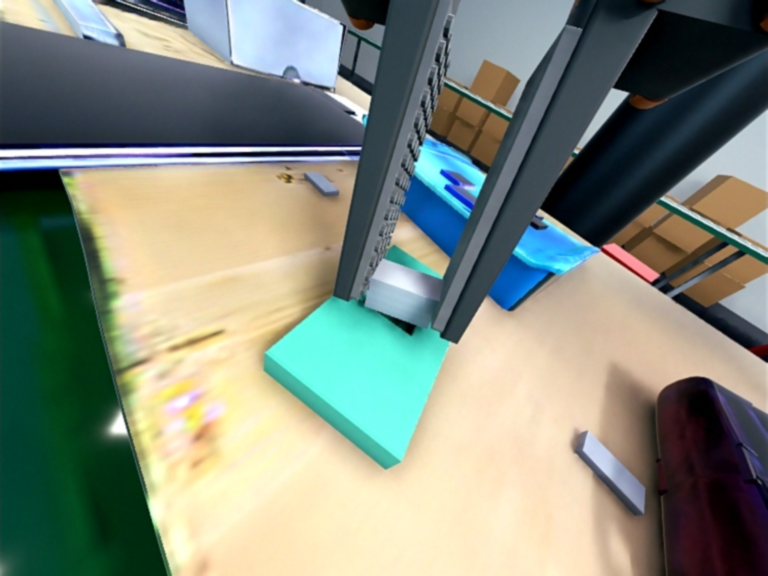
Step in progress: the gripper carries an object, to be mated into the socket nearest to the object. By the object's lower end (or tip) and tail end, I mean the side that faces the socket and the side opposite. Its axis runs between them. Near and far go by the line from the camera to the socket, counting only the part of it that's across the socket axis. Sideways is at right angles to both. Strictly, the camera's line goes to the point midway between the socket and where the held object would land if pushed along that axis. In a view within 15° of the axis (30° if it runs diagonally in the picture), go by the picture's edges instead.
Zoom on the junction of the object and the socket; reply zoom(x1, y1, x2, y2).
zoom(300, 240, 440, 380)
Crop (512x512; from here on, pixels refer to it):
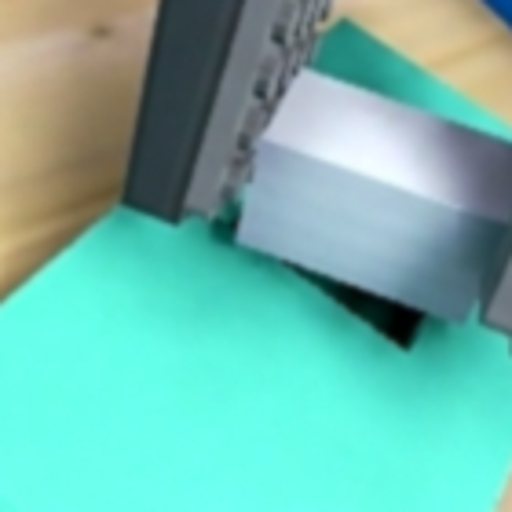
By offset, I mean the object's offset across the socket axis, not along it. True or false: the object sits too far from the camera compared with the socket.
False
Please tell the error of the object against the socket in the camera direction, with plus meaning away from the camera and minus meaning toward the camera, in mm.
-2.1 mm
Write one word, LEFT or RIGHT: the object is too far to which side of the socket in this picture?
RIGHT
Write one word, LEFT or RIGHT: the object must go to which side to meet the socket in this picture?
LEFT
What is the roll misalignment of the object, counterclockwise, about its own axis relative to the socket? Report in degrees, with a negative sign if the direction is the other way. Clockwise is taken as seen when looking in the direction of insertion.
12
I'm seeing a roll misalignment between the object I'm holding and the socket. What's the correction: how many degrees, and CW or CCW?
12° CW
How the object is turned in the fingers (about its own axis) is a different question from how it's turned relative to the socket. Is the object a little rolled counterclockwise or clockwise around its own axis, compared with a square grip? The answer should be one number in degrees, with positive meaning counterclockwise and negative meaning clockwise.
1
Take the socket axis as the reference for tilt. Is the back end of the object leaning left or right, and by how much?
Left, 9°
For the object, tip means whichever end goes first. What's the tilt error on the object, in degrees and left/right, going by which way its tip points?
9° right
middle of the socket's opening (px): [336, 247]
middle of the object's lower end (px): [363, 242]
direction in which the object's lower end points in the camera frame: [-0.20, 0.71, 0.67]
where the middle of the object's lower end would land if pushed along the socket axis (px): [344, 271]
